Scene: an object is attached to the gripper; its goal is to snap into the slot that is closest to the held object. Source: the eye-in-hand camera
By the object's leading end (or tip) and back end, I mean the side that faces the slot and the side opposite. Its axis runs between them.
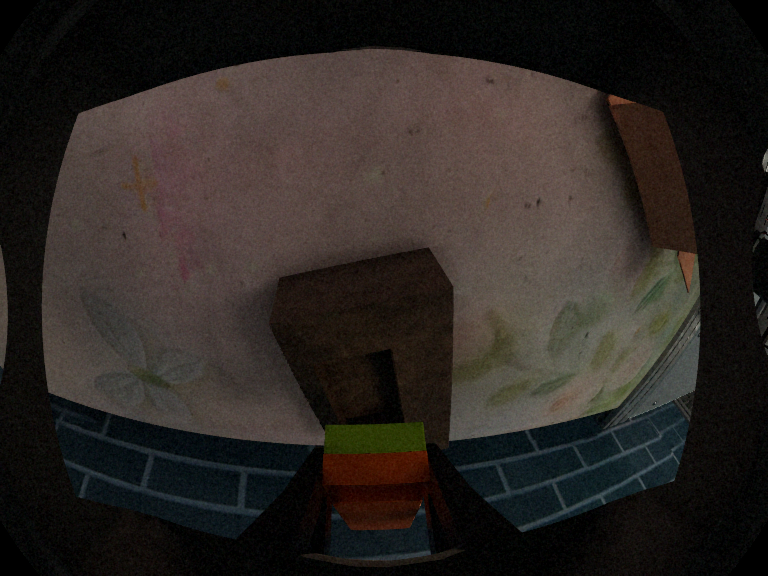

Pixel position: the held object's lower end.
[376, 459]
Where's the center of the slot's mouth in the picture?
[366, 403]
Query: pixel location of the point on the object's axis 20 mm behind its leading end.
[378, 507]
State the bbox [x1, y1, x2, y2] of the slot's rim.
[312, 348, 405, 440]
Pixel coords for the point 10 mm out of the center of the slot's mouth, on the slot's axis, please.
[369, 421]
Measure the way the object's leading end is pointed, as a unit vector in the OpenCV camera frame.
[-0.04, -0.60, 0.80]
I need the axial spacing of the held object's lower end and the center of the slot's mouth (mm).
29.7 mm
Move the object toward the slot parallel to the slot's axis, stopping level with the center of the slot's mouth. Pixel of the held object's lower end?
[367, 401]
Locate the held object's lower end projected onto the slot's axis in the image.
[375, 461]
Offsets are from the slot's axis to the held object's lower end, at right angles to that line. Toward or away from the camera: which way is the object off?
Toward the camera
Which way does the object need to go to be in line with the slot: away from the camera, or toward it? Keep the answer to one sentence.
It needs to go away from the camera.
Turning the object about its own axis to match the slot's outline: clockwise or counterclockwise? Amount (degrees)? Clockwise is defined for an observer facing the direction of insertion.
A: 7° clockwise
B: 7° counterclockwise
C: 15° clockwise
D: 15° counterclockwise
B
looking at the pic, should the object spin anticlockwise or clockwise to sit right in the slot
anticlockwise
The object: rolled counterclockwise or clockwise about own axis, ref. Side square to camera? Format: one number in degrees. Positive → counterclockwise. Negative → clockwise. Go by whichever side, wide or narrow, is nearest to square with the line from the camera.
+1
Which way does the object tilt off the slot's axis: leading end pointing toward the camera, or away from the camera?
Toward
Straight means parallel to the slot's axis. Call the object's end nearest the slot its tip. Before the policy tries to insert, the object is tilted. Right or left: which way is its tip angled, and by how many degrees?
Right, 7 degrees
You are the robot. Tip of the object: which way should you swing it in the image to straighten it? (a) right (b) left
b
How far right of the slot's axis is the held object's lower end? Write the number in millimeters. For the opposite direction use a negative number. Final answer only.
+0.6
